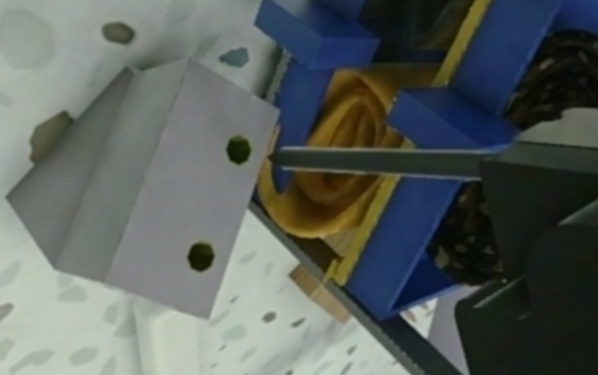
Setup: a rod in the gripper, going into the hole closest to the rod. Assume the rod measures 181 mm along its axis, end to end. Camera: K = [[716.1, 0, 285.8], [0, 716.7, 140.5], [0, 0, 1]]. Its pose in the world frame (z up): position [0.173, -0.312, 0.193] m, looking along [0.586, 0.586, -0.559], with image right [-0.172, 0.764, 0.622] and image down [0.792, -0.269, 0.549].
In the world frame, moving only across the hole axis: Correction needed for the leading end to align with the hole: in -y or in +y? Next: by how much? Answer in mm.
-y, 2.1 mm
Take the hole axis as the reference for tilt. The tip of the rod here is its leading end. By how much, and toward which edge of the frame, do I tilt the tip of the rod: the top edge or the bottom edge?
3° toward the bottom edge
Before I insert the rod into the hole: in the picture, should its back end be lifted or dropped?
Lifted
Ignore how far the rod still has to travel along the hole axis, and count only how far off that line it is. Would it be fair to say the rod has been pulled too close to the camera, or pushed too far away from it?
pushed
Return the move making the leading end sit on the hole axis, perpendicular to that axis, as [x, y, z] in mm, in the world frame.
[-2.8, -2.1, -2.2]
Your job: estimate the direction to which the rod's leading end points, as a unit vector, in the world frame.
[0.56, -0.01, -0.83]
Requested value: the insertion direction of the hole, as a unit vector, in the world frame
[0.61, 0.00, -0.79]
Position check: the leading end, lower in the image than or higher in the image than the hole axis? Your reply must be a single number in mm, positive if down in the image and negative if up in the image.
+3.0
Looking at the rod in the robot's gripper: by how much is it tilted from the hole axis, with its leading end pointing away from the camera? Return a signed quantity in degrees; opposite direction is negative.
-1
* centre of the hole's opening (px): (238, 150)
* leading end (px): (269, 157)
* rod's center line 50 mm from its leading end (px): (388, 162)
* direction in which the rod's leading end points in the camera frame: [-0.62, 0.00, 0.79]
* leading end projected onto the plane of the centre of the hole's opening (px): (246, 158)
